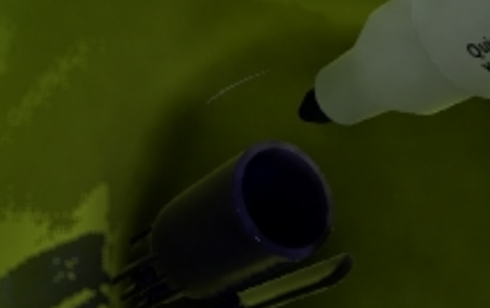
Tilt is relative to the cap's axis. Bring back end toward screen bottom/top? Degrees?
Toward screen top, 4°
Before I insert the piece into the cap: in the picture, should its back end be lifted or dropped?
Lifted
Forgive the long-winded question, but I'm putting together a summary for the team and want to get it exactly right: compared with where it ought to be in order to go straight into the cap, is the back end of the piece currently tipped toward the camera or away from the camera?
Toward
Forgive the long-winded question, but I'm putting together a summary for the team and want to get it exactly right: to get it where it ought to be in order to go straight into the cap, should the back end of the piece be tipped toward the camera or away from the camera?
Away
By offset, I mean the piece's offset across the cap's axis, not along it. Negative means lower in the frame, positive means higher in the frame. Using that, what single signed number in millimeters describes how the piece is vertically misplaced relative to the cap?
+7.5 mm
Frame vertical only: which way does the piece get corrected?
Toward the bottom
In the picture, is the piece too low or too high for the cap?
It's too high in the picture.
